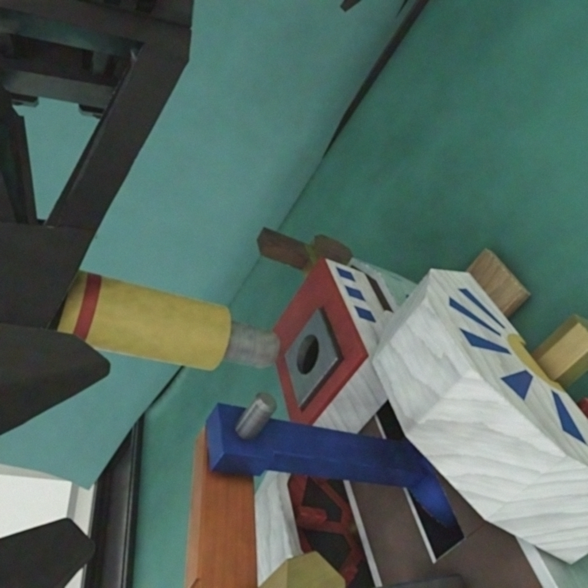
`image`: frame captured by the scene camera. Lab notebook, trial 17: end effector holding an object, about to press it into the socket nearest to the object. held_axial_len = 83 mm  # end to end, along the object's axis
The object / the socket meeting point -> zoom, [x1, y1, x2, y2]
[100, 230, 330, 460]
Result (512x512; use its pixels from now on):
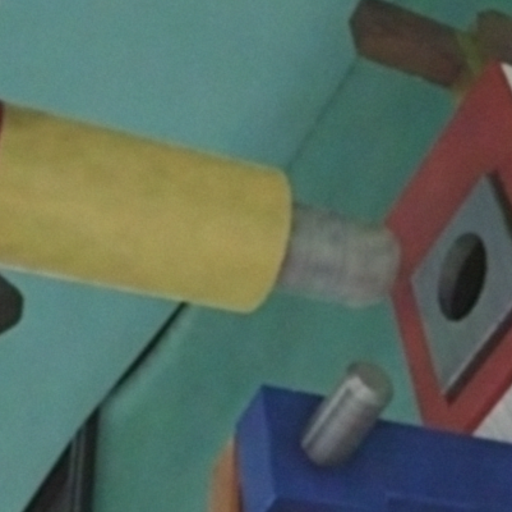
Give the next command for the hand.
Move the object 1.7 mm up in the image and 4.9 mm towards the camera. Then push it straight in.
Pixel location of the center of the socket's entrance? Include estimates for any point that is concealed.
(461, 276)
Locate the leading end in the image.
(382, 267)
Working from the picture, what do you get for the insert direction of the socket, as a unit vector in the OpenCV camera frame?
[0.85, 0.27, 0.45]
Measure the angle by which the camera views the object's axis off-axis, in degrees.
64
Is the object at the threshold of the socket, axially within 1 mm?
no
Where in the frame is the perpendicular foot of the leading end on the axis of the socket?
(398, 260)
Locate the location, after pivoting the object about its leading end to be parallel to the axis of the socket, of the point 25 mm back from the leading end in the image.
(237, 229)
